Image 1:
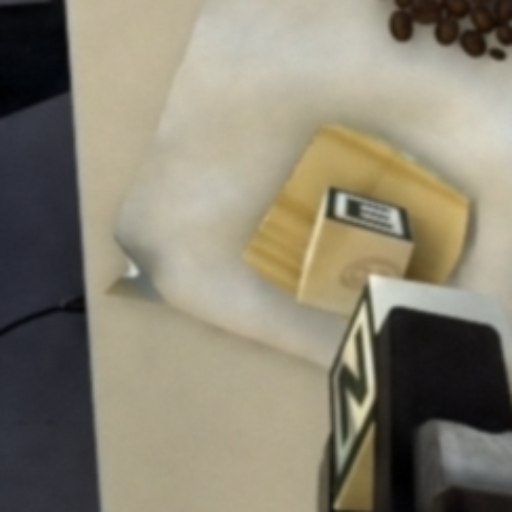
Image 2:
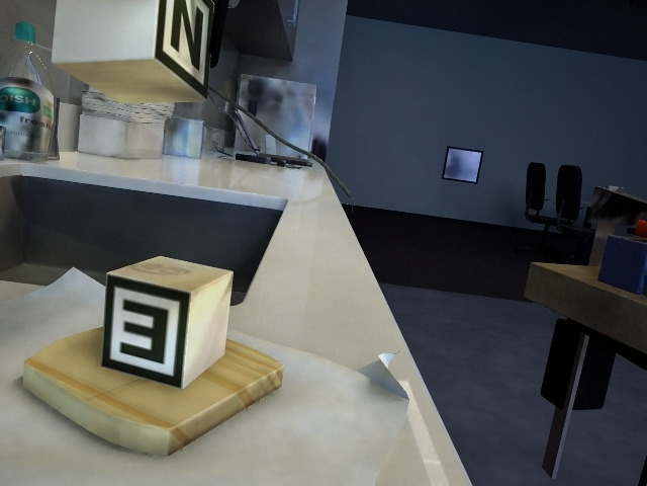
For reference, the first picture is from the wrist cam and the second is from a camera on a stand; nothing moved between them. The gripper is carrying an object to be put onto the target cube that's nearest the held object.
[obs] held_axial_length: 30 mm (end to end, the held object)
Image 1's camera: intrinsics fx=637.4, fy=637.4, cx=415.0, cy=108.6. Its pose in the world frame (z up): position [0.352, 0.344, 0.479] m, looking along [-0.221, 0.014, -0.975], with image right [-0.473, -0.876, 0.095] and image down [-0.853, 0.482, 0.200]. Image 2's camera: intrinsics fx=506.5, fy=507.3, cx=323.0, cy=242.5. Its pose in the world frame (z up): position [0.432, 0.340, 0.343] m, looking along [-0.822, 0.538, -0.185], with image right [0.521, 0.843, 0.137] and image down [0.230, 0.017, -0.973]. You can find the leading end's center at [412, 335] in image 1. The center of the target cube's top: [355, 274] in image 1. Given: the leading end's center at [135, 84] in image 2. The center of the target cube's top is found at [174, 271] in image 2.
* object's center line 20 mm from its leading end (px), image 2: [141, 14]
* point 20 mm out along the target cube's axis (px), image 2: [179, 210]
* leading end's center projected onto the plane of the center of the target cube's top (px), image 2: [122, 276]
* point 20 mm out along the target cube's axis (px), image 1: [356, 307]
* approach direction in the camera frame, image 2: [-0.14, 0.97, 0.18]
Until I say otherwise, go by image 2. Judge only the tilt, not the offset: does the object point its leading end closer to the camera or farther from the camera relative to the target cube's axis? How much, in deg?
closer, 16 degrees
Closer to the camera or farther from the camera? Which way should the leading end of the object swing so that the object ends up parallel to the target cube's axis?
farther
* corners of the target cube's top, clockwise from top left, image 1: [322, 217], [416, 242], [387, 328], [295, 305]
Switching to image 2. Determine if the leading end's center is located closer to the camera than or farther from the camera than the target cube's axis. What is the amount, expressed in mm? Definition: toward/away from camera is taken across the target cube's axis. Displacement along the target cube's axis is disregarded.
closer, 8.6 mm
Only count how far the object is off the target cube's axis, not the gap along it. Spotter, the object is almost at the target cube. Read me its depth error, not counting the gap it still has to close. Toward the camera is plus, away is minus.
+8.6 mm
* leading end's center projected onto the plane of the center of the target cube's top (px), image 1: [396, 235]
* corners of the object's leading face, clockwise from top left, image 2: [49, 63], [153, 58], [208, 102], [120, 104]
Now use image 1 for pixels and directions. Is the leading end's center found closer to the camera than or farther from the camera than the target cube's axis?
closer
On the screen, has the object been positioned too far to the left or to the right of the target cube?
It has been positioned too far to the right.
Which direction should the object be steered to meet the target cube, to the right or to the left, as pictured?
It should be steered to the left.
